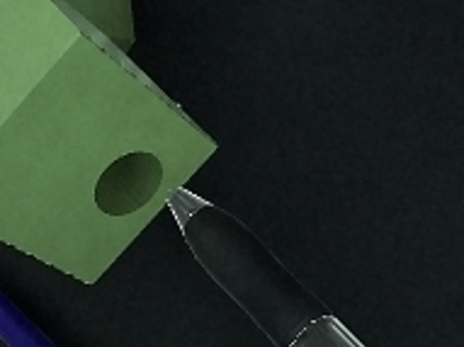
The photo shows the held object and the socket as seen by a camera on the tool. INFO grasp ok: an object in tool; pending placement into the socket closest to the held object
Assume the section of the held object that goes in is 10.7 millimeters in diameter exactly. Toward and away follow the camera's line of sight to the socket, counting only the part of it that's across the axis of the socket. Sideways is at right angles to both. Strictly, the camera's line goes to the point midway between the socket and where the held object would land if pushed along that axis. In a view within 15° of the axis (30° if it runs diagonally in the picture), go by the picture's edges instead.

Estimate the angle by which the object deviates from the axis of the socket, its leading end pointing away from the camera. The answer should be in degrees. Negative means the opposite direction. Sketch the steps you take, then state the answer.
If it were straight, the object would be seen about 49° from end-on
It's seen about 54° from end-on
Its back end leans 54 - 49 = 5° away from the camera, so its leading end points towards the camera
Answer: -5

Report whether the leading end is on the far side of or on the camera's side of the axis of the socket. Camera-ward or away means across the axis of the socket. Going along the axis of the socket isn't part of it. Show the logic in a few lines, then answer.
Leading end at (173, 193), socket at (129, 184)
Gap along the axis ≈ 13.7 mm
Pushed straight in, it lands at (139, 154)
Its miss has a component of 15.9 px towards the camera
Scale that way ≈ 3.46 px/mm
Offset = 15.9 / 3.46 = 4.6 mm
Answer: Camera's side

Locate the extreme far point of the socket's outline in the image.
(146, 203)

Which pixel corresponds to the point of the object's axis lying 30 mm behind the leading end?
(273, 297)

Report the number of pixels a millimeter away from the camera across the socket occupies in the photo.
3.4

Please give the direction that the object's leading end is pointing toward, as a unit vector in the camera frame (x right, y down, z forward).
[-0.60, -0.59, 0.55]

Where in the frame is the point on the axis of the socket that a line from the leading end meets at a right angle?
(162, 223)

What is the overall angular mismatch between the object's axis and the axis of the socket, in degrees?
5°

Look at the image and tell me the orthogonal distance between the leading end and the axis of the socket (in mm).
7.1 mm
